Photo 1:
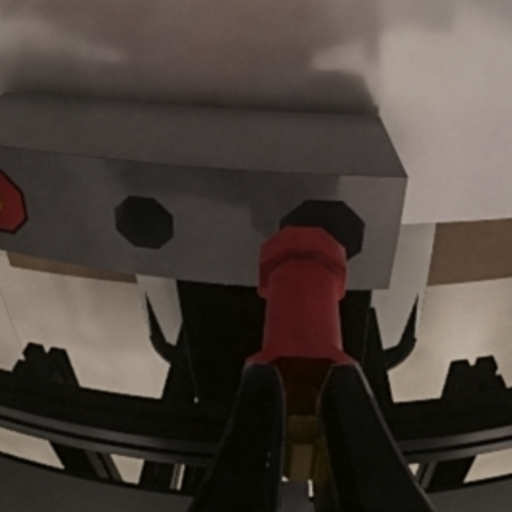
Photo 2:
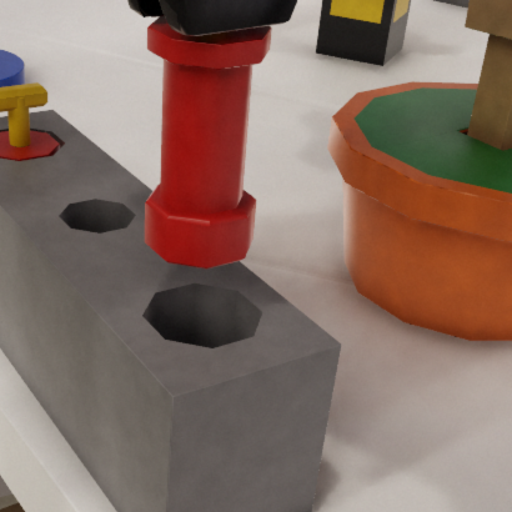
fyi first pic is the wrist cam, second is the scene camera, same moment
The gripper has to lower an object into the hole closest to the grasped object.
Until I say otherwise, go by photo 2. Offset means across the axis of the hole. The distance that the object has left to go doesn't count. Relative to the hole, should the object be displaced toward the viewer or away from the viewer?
Toward the viewer
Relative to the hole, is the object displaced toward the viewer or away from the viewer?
Away from the viewer
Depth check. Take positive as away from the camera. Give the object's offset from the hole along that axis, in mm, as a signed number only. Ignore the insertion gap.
+5.1
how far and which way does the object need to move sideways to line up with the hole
1.7 mm right
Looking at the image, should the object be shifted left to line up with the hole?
No
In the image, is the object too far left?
Yes
